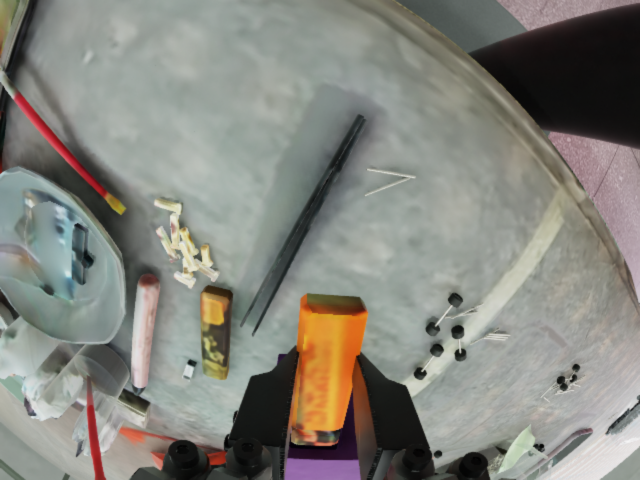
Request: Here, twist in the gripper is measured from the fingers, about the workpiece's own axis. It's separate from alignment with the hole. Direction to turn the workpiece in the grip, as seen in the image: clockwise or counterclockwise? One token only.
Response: clockwise
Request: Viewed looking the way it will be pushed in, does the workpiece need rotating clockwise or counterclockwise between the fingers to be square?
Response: clockwise
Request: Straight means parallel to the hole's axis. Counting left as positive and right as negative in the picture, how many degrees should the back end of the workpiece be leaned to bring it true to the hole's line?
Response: 2°
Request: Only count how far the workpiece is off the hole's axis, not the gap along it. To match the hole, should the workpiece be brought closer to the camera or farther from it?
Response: Farther
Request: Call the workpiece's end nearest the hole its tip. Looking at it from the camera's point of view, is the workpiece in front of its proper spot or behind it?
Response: front
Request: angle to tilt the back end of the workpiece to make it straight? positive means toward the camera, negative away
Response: +7°
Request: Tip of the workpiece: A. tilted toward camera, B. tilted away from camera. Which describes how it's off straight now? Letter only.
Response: A
